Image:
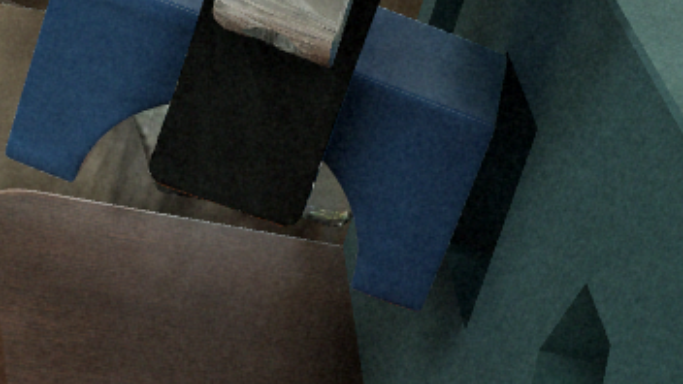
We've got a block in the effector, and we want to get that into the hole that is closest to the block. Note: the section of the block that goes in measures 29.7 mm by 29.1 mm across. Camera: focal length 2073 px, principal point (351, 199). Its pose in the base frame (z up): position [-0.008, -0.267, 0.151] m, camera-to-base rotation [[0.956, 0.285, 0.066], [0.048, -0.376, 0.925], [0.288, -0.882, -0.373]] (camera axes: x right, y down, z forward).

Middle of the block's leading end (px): (465, 182)
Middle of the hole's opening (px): (486, 186)
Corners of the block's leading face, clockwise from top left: (509, 54), (496, 127), (420, 316), (439, 230)
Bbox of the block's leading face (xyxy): [420, 54, 509, 316]
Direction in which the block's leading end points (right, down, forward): [0.94, 0.35, 0.02]
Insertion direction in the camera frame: [0.96, 0.24, 0.18]
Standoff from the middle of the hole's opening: 3.1 mm
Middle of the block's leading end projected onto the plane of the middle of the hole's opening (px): (487, 187)
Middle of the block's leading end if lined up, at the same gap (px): (465, 181)
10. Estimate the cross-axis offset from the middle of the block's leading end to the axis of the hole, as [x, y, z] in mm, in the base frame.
[0.0, 0.4, 0.0]
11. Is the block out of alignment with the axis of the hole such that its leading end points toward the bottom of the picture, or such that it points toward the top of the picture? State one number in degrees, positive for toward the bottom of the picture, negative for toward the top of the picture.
6
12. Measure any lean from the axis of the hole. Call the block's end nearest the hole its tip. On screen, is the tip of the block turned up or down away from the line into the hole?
down
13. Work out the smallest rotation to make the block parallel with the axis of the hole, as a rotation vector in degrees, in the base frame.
[0, -2, 11]
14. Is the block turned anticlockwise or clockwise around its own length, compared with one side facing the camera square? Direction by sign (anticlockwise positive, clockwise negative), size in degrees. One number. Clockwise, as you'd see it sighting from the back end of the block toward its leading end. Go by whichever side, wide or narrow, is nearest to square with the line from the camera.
-22
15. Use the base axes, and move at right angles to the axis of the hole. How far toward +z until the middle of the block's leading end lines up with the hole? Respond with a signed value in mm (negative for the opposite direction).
0.0
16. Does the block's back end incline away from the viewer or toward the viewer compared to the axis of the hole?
Away
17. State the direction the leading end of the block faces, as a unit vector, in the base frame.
[1.00, -0.07, -0.04]
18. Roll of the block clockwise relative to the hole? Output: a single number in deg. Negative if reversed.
3
